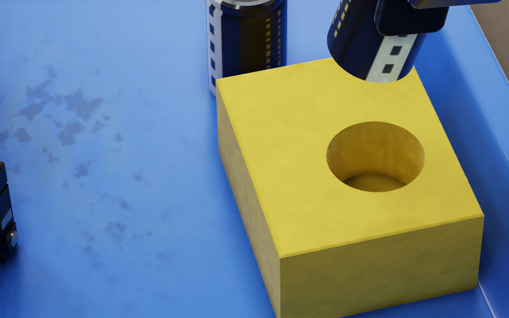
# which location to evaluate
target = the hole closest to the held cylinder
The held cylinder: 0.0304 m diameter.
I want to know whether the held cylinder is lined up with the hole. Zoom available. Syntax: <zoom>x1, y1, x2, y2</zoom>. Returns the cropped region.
<zoom>229, 0, 509, 280</zoom>
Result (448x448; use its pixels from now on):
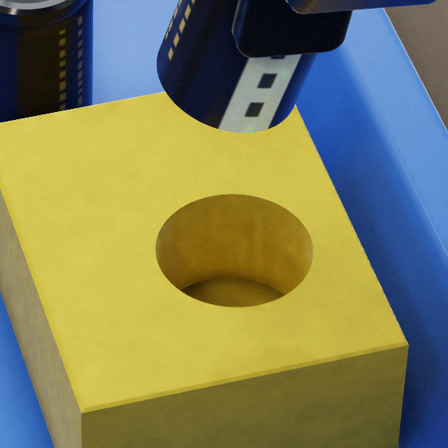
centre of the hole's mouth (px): (234, 249)
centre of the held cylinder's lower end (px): (225, 80)
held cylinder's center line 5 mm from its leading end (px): (232, 64)
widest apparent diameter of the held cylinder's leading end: 146 px
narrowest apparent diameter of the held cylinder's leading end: 103 px
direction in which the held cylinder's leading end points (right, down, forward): [-0.24, 0.61, 0.76]
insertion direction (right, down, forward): [0.02, 0.69, 0.72]
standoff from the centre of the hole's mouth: 40.4 mm
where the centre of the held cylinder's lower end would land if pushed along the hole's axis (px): (220, 216)
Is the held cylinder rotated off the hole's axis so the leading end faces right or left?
left
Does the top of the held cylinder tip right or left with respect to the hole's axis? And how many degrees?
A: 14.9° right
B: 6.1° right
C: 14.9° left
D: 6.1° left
A
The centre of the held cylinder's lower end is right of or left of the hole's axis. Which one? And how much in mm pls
3.3 mm left
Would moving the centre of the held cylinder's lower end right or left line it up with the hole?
right
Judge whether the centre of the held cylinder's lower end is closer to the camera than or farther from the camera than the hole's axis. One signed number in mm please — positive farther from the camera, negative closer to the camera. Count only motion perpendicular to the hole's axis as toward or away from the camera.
9.9
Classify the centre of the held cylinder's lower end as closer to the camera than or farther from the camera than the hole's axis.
farther
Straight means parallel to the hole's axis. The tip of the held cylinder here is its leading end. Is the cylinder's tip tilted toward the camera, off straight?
No.
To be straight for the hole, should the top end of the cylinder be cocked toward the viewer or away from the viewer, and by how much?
Away from the viewer, 4.0°
